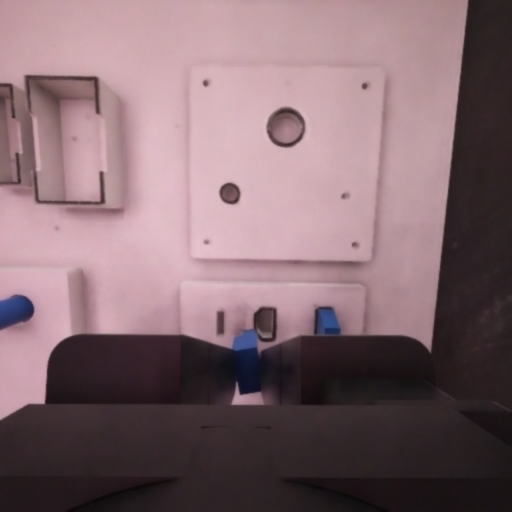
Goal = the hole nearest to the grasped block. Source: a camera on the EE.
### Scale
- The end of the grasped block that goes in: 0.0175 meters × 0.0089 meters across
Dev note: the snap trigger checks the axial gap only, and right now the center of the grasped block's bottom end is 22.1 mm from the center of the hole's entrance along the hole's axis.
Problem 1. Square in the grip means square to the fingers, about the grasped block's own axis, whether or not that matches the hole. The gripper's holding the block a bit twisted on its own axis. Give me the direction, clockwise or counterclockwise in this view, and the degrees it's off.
Counterclockwise, 11°
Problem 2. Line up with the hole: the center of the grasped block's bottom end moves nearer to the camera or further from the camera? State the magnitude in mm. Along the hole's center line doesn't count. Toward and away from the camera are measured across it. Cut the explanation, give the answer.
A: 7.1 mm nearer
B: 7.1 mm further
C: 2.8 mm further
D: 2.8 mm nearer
D
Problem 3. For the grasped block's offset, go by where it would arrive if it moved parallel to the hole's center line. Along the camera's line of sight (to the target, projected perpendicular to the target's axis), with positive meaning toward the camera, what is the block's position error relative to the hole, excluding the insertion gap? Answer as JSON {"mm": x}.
{"mm": -2.8}
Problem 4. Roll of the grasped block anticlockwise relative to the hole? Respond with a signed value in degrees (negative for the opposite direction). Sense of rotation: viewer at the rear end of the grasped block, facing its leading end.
11
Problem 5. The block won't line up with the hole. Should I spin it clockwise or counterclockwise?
Spin it 11° clockwise.
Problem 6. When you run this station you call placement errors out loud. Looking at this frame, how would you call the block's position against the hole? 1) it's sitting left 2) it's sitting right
1
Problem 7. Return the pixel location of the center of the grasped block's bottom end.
[250, 345]
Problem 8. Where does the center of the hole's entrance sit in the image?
[265, 324]
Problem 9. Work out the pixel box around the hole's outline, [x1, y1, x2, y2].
[257, 310, 272, 337]
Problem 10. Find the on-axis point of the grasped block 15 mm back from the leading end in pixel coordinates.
[249, 359]
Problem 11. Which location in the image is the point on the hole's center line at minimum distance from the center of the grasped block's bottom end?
[266, 340]
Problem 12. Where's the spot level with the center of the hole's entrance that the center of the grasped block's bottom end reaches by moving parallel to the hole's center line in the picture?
[250, 328]
